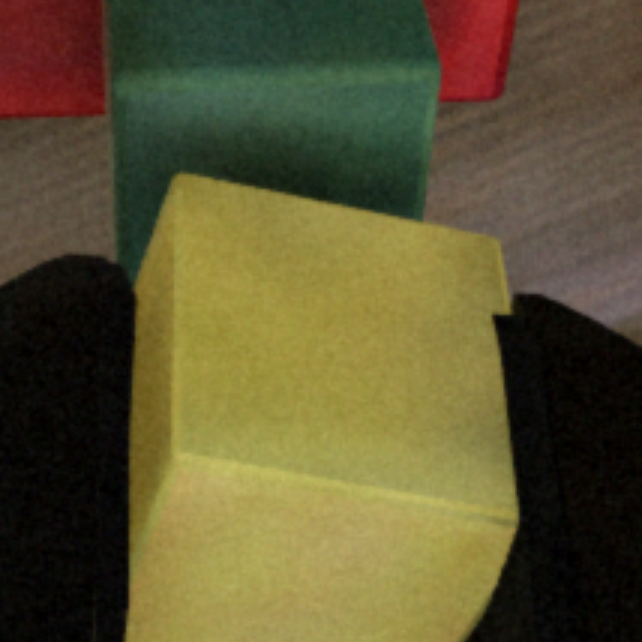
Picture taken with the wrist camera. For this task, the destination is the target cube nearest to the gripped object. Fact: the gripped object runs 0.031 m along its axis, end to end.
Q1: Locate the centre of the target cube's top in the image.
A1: (273, 201)

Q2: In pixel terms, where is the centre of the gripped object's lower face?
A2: (288, 317)

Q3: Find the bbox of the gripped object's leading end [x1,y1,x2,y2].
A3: [94, 166, 502, 445]

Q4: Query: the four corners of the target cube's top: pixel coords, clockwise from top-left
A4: (110, 79), (446, 65), (415, 308), (118, 322)

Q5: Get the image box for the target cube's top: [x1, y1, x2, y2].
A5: [110, 65, 446, 322]

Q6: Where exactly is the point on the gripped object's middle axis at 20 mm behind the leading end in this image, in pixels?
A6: (296, 494)

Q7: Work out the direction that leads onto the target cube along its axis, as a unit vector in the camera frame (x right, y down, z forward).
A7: [-0.07, -0.71, 0.70]

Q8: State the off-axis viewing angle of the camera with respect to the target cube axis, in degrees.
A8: 42

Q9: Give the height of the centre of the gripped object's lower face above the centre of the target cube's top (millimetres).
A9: 11.7

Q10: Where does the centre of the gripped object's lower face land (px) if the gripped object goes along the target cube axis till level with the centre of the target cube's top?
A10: (274, 228)

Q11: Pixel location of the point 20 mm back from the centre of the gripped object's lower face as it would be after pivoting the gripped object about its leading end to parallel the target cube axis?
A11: (316, 490)

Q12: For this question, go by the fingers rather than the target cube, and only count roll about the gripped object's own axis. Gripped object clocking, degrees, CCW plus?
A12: -10°

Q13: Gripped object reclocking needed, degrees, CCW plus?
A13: +10°

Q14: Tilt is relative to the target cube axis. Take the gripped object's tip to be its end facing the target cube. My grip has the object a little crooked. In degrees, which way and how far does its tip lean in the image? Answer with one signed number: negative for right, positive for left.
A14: -5°

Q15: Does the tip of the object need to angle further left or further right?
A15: Further left

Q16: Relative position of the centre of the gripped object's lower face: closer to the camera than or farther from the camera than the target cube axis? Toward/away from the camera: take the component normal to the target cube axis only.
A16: Farther

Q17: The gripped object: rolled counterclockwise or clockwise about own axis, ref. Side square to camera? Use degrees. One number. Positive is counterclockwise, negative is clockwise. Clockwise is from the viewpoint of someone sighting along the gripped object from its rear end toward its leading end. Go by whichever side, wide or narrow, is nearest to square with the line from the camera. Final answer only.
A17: -19

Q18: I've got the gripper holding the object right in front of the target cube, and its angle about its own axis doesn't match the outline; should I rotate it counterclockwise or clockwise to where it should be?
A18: Rotate it 15° counterclockwise.
